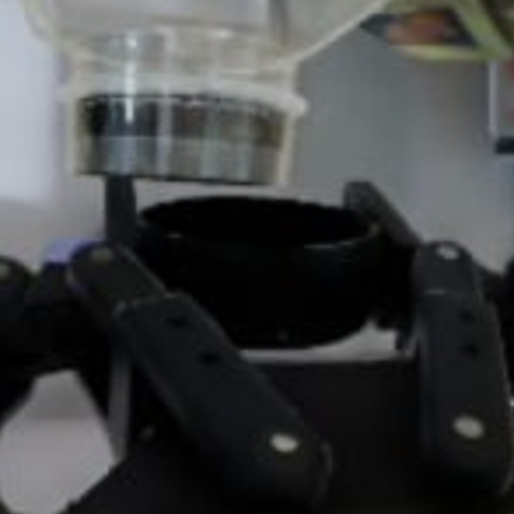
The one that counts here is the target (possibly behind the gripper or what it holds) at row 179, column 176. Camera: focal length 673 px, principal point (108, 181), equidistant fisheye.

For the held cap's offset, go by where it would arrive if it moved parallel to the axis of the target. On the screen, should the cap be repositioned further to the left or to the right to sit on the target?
It should be repositioned further to the left.

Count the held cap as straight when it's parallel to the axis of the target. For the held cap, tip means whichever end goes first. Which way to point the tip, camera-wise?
Away from the camera.

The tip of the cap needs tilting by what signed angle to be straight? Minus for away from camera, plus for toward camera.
-10°

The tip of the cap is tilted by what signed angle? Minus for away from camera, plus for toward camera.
+10°
